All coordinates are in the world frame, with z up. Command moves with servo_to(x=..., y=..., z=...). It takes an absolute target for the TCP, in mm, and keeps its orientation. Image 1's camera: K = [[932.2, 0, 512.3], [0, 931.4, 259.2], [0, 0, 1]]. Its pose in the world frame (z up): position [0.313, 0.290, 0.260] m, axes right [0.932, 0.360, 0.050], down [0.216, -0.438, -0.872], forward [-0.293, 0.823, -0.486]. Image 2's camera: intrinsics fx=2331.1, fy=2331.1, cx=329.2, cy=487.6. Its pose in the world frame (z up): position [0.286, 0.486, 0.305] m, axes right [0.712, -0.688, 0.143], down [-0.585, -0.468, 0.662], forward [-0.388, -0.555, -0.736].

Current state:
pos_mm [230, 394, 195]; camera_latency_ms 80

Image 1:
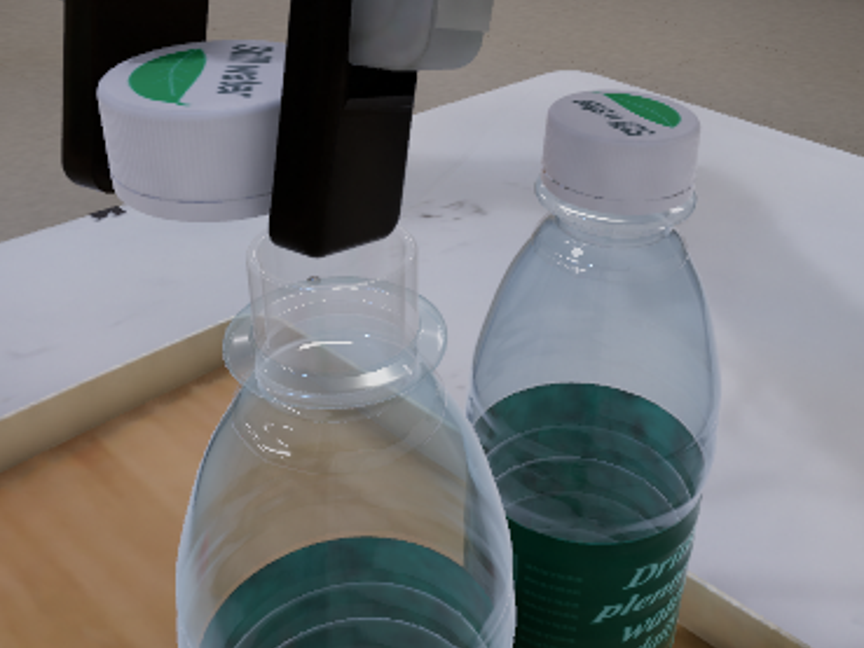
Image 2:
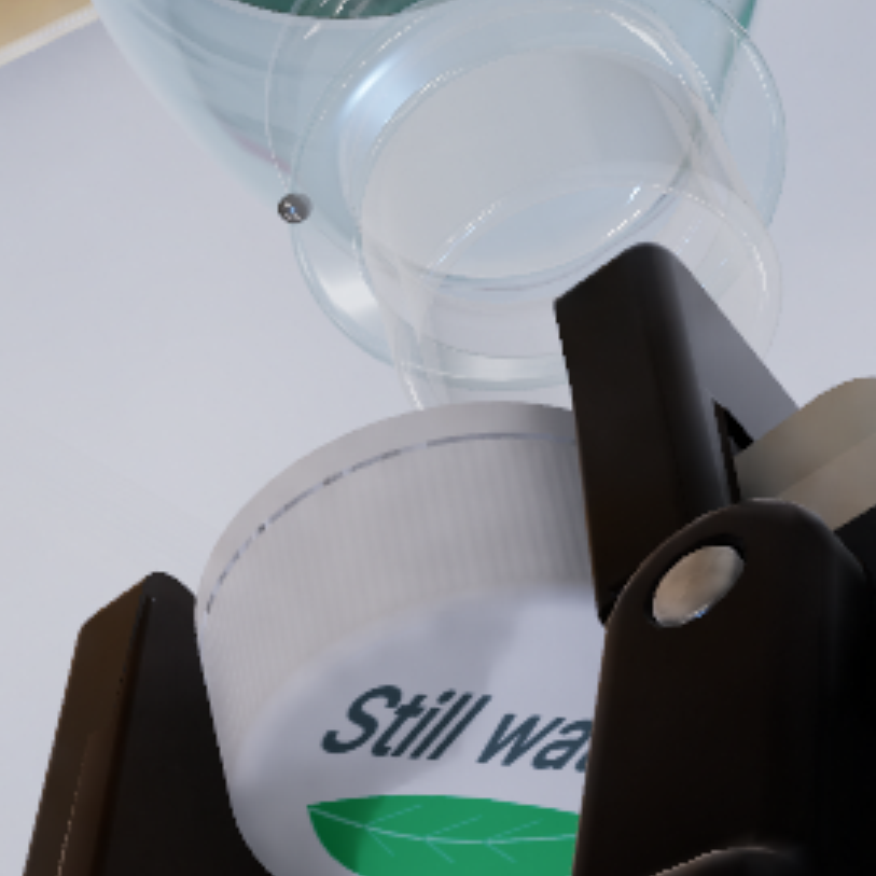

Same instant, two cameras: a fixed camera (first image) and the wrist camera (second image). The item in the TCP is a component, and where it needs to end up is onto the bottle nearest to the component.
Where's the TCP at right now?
[230, 394, 195]
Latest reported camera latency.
80 ms
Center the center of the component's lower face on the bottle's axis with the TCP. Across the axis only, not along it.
servo_to(x=246, y=395, z=195)
